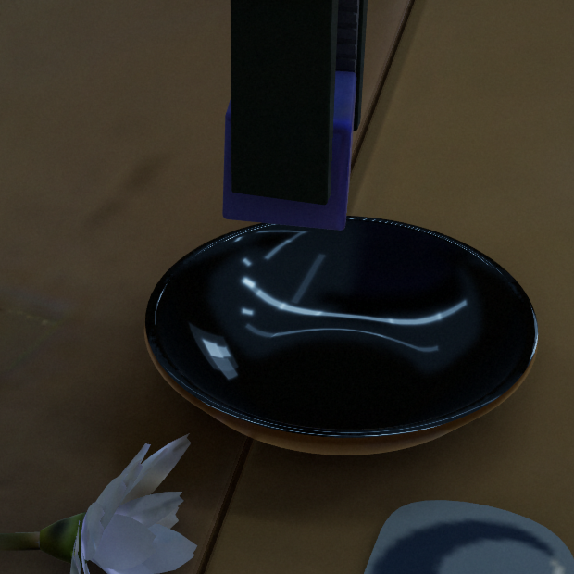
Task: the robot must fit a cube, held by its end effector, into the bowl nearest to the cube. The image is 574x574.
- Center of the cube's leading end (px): [289, 197]
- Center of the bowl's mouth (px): [342, 316]
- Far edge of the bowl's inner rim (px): [345, 217]
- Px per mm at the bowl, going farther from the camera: 2.2
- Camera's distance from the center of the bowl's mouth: 57.9 cm
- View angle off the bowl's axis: 55.8°
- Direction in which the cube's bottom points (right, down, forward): [-0.05, 0.82, 0.56]
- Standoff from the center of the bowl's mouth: 29 mm
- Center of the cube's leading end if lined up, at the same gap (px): [348, 217]
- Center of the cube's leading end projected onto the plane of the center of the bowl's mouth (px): [285, 295]

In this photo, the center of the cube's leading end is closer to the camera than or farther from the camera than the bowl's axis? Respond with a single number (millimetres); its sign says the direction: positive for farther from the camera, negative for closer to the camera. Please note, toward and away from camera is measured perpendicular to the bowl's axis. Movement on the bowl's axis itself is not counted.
+8

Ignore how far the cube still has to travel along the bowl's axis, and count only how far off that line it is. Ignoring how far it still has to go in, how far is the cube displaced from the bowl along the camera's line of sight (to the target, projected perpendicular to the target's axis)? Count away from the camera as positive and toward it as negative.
+8 mm

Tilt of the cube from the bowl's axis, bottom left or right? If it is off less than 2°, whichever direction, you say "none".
none

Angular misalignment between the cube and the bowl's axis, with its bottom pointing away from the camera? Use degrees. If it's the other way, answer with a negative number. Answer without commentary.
-0.6

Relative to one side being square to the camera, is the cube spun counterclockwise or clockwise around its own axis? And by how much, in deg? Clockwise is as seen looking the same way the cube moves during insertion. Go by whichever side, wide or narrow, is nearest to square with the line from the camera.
5.4° clockwise

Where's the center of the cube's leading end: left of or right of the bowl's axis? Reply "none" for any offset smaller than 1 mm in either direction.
Left

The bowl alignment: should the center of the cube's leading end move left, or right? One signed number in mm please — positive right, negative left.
+15
